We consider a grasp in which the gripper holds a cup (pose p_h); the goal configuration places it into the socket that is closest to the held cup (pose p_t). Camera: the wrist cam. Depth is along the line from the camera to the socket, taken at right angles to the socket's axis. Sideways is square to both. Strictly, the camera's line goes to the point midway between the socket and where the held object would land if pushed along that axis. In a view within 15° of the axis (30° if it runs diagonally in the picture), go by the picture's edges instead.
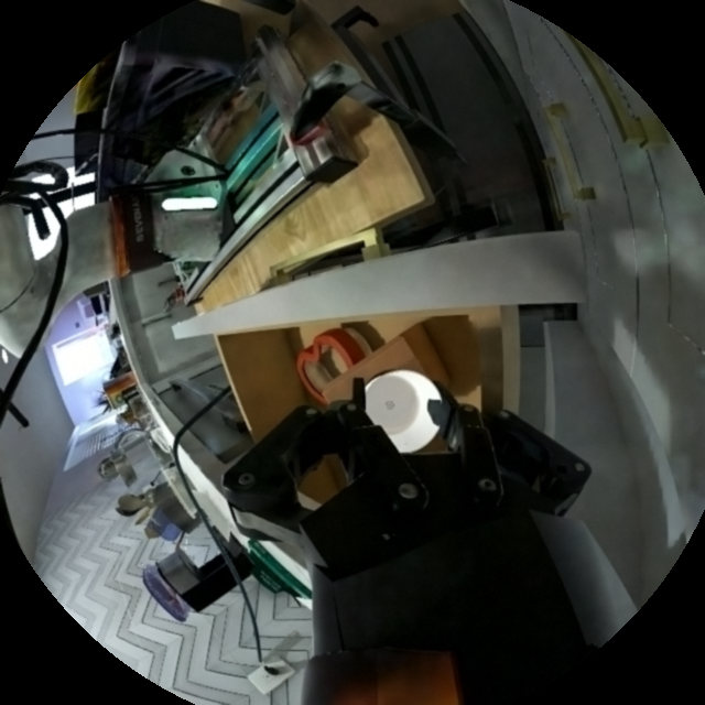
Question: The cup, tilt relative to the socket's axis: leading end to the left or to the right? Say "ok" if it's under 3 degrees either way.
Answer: left
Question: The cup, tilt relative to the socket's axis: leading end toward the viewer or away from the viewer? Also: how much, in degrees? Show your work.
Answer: Leading end at (389,405)
30 mm back along its center line: (397,409)
If it were straight, that would be at (397,420)
The difference has a component of 9.4 px toward the viewer
At about 1.47 px/mm, that's 9.4 / 1.47 = 6.4 mm
Its back end leans asin(6.4 / 30) = 12° that way, so its leading end points away from the viewer
Answer: away, 12 degrees
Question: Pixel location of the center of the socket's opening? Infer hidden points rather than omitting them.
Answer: (392,399)
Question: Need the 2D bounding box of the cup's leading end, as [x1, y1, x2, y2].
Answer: [359, 375, 418, 434]
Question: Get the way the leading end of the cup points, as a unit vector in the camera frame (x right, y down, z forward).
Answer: [-0.01, 0.11, 0.99]
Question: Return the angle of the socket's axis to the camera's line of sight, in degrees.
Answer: 20 degrees
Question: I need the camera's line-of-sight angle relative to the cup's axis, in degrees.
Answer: 10 degrees
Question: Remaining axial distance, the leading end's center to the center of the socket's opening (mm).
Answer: 9.4 mm
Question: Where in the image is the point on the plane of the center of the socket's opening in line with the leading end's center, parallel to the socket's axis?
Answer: (387,401)
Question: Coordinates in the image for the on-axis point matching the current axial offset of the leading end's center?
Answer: (394,403)
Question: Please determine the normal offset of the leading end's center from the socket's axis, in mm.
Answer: 3.7 mm
